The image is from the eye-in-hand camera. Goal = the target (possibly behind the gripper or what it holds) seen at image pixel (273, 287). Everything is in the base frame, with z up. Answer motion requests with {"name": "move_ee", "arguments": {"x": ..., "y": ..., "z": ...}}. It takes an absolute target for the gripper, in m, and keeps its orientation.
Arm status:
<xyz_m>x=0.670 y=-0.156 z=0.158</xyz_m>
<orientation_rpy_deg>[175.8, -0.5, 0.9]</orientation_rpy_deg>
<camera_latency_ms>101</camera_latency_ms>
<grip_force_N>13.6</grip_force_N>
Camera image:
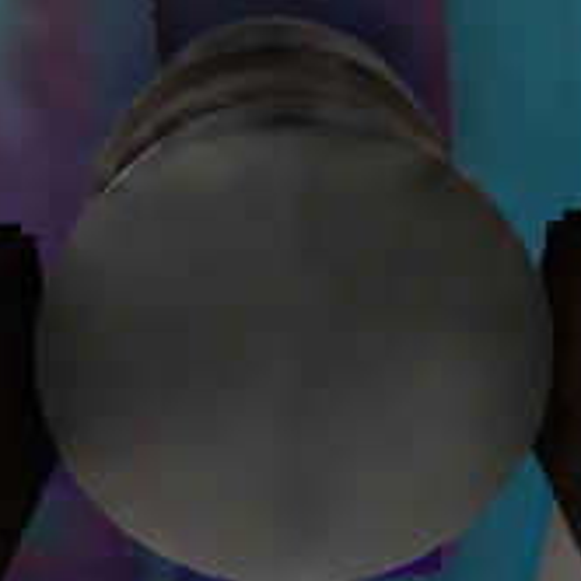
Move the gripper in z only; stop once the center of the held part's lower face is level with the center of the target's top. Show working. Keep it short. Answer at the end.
Now at x=0.670 y=-0.156 z=0.158
Move by x=0.000 y=0.000 z=-0.005
x: 0.670 + 0.000 = 0.670
y: -0.156 + 0.000 = -0.156
z: 0.158 - 0.005 = 0.153
Final answer: {"name": "move_ee", "arguments": {"x": 0.670, "y": -0.156, "z": 0.153}}
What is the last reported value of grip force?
13.6 N
